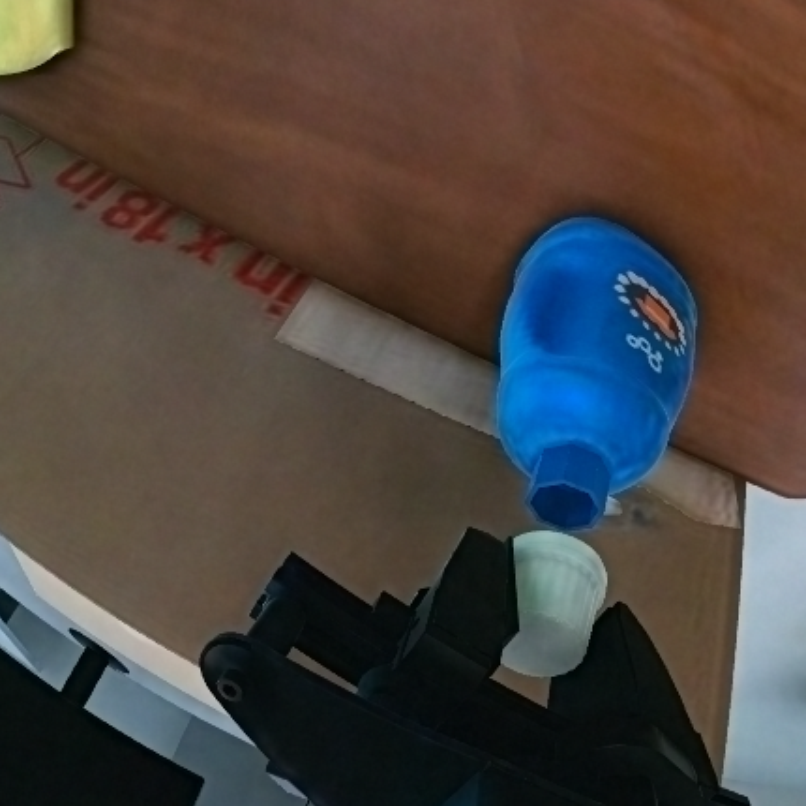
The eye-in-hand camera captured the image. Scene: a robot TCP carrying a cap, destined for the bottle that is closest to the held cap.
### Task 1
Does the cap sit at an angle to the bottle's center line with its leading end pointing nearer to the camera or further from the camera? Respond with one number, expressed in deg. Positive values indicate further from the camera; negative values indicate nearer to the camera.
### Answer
+15

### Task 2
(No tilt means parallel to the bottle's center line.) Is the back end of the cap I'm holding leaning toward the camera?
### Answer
Yes.

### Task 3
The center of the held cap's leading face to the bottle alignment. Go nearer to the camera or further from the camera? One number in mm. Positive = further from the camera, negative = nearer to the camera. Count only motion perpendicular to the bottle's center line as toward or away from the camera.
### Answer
+2

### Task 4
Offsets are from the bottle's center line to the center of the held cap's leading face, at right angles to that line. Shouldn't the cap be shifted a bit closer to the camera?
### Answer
No
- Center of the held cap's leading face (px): [550, 572]
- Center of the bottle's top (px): [564, 506]
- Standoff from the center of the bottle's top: 22 mm
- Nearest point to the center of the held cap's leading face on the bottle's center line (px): [548, 576]
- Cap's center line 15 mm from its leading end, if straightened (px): [538, 628]
